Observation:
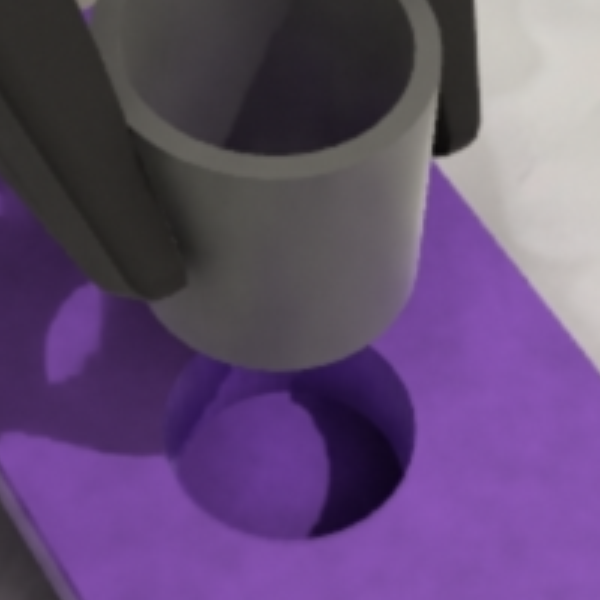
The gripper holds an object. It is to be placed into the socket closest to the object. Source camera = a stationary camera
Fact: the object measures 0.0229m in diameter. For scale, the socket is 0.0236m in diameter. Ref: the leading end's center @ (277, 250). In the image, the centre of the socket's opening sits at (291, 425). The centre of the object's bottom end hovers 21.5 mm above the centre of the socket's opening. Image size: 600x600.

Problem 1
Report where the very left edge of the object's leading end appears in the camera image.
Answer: (132, 248)

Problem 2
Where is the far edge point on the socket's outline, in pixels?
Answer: (289, 319)

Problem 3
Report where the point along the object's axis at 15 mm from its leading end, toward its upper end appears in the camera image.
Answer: (272, 129)

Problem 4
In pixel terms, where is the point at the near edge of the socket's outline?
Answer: (293, 540)

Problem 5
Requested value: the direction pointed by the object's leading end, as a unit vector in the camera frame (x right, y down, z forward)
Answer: [-0.16, 0.43, 0.89]

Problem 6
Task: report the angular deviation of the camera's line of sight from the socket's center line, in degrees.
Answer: 28

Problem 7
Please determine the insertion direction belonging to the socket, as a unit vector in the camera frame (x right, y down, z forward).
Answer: [-0.17, 0.43, 0.89]

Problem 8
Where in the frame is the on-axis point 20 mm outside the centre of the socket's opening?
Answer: (290, 311)

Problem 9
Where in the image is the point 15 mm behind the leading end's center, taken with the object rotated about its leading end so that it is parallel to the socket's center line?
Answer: (275, 128)

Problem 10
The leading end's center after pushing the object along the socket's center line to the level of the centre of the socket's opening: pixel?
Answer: (280, 380)

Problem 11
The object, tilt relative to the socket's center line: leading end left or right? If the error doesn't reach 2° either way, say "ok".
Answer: ok

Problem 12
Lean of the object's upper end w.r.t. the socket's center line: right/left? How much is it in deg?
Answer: 1° left

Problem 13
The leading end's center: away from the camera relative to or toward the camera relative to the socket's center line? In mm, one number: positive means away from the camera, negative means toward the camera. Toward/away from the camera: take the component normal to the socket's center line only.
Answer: 5.0

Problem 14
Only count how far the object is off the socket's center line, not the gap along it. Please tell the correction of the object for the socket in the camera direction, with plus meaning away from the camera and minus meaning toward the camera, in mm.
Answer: -5.0 mm

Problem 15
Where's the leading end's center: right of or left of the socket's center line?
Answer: Left
